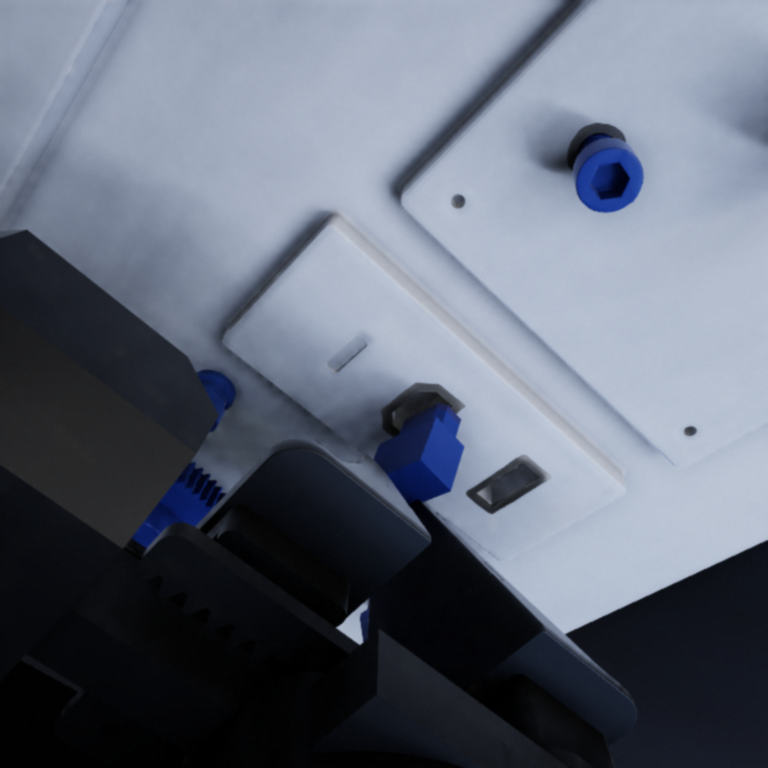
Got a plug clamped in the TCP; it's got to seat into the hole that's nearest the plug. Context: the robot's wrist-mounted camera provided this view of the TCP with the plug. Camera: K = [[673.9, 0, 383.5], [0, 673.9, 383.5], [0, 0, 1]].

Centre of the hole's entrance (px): x=417, y=412
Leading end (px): x=430, y=420
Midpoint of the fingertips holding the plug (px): x=384, y=486
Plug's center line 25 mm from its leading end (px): x=407, y=484
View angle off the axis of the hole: 37°
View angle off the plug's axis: 44°
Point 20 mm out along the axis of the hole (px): x=409, y=458
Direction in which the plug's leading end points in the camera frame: [0.28, -0.61, 0.74]
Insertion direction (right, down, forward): [0.14, -0.56, 0.82]
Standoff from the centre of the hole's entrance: 2.9 mm
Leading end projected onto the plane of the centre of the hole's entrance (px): x=431, y=414
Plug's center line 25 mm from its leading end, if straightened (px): x=421, y=480

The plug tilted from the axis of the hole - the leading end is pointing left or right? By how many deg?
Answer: Right, 8°

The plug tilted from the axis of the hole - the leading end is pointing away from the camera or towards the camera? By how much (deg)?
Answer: Towards, 6°
